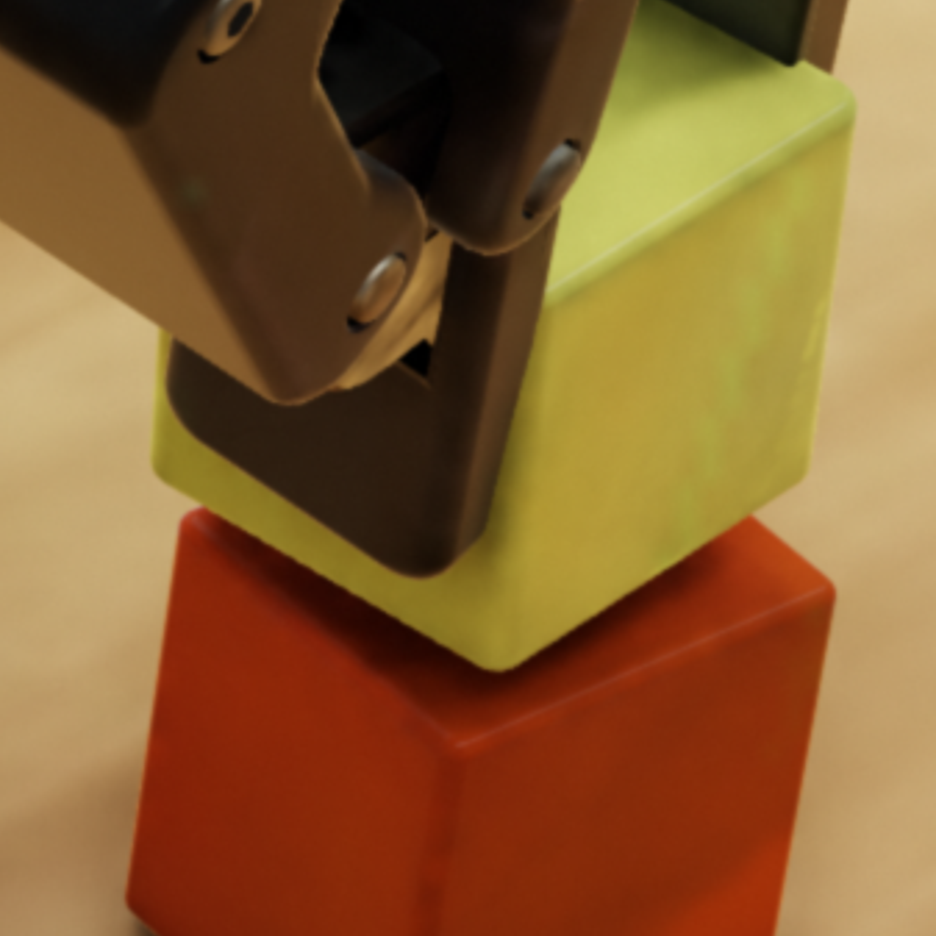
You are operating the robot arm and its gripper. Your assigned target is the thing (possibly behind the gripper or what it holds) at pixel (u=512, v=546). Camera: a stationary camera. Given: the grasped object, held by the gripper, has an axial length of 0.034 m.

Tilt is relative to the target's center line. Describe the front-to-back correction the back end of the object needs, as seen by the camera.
Leaning away from the camera
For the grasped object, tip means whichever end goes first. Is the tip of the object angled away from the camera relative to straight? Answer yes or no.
yes
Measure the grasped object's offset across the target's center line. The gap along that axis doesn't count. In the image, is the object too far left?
Yes
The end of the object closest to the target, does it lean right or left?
It leans right.
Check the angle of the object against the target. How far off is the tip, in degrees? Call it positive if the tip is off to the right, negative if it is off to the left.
+3°
